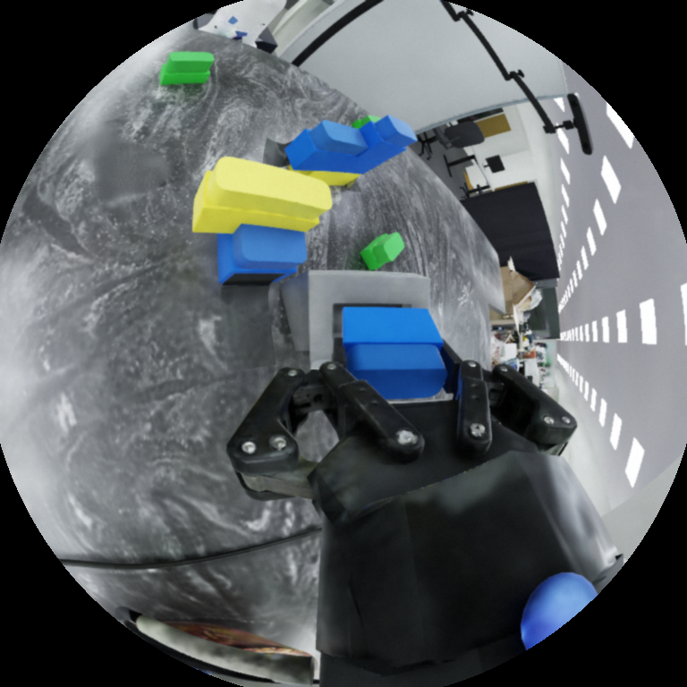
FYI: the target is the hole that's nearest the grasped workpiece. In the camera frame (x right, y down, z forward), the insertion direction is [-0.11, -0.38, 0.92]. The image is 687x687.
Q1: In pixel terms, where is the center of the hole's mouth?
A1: (372, 323)
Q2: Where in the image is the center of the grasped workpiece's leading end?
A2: (384, 324)
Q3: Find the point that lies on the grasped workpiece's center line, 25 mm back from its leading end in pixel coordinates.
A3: (389, 346)
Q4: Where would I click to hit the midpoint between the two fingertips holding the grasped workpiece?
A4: (388, 347)
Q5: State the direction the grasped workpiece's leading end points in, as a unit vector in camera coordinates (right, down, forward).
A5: [-0.01, -0.66, 0.75]
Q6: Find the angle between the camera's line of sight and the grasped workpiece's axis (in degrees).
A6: 38
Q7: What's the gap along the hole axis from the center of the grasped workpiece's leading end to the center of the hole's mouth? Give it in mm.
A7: 13.0 mm
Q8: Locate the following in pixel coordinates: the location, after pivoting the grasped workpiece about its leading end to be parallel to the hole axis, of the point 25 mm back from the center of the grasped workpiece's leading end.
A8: (394, 336)
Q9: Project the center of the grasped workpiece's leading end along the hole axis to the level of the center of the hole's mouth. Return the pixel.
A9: (380, 319)
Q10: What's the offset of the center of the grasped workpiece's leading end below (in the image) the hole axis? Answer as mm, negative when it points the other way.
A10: -2.9
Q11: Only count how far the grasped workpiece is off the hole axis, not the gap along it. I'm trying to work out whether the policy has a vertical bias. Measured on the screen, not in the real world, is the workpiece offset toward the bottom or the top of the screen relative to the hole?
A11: Top
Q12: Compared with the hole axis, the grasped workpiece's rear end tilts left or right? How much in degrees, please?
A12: 5° left
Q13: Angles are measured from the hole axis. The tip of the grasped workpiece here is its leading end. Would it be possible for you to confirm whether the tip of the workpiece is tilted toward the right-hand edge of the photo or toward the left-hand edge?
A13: It is tilted toward the right-hand edge.
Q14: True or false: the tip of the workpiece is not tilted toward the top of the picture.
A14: False
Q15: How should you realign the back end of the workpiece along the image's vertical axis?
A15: Tilt it up
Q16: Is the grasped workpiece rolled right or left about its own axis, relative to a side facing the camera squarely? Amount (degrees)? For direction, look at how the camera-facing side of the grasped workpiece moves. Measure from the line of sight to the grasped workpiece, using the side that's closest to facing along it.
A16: 17° right
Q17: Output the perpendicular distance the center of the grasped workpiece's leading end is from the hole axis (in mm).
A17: 6.7
